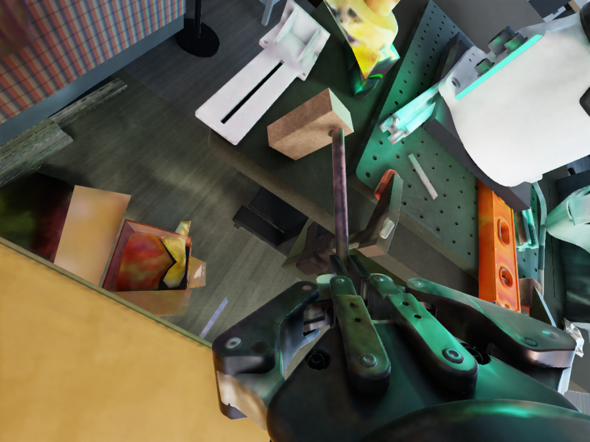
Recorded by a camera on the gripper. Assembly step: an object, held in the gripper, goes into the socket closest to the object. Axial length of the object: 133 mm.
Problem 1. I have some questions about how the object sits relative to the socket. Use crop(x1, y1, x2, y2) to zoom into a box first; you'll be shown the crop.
crop(290, 90, 390, 190)
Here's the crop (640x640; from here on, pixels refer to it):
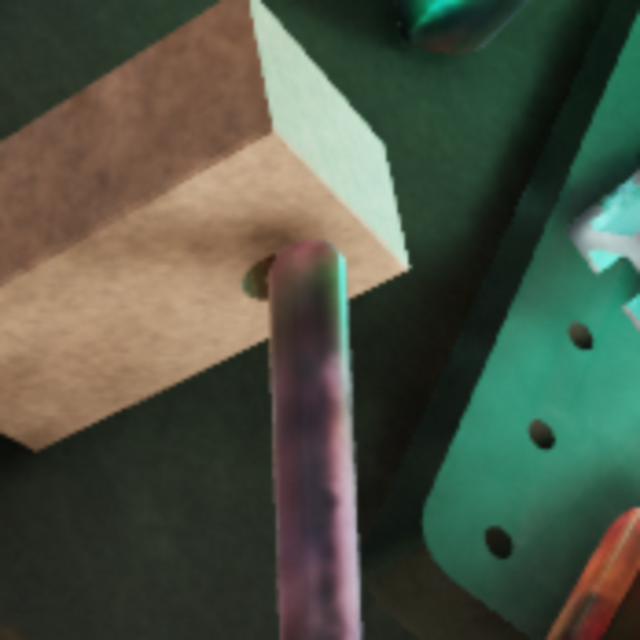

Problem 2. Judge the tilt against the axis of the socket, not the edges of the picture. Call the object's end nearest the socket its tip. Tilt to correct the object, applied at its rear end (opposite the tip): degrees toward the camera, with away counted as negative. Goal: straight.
5°

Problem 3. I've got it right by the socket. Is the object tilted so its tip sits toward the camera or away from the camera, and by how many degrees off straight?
Tip toward the camera, 5°

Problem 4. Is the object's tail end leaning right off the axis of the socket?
No

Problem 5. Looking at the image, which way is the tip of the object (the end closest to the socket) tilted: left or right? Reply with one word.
right

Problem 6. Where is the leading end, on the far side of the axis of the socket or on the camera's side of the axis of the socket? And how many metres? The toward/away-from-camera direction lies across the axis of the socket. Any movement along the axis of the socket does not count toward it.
Camera's side, 0.0085 m

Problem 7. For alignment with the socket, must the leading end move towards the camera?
No
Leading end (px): (306, 253)
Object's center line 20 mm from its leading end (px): (312, 412)
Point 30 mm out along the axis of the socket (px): (323, 491)
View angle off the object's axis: 62 degrees
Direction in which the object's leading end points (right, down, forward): [-0.01, -0.99, 0.13]
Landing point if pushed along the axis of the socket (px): (302, 229)
